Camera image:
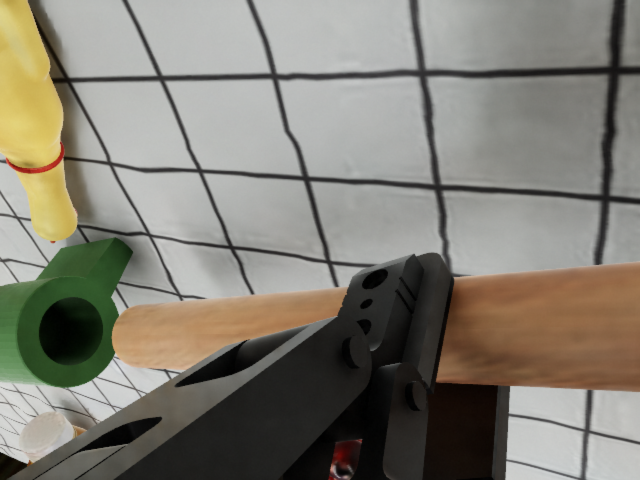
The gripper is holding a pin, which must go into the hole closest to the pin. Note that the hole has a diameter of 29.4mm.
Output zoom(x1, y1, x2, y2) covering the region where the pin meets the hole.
zoom(0, 140, 340, 480)
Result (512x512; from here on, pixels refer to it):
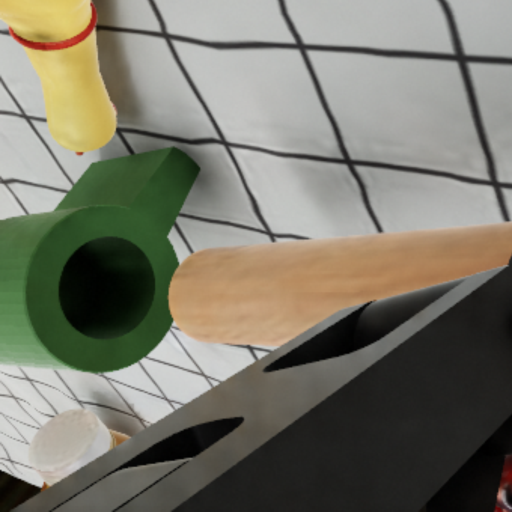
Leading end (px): (210, 294)
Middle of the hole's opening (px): (109, 287)
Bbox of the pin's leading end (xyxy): [166, 247, 252, 342]
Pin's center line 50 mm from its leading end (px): (314, 292)
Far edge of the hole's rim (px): (155, 286)
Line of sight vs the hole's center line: 29°
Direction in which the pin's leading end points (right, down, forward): [-0.71, 0.12, 0.70]
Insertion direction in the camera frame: [-0.78, 0.11, 0.62]
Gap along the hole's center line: 31.1 mm
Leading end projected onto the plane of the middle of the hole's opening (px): (149, 296)

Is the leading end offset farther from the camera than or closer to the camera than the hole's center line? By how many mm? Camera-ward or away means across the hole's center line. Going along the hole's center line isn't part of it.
Farther, 12.9 mm

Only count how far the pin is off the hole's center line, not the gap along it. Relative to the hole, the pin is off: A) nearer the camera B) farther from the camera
B

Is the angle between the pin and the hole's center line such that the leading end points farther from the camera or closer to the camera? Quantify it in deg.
Farther, 6°

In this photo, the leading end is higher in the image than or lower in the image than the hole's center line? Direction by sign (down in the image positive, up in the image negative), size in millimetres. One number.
2.7

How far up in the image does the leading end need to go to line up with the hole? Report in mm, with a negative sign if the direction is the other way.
2.7
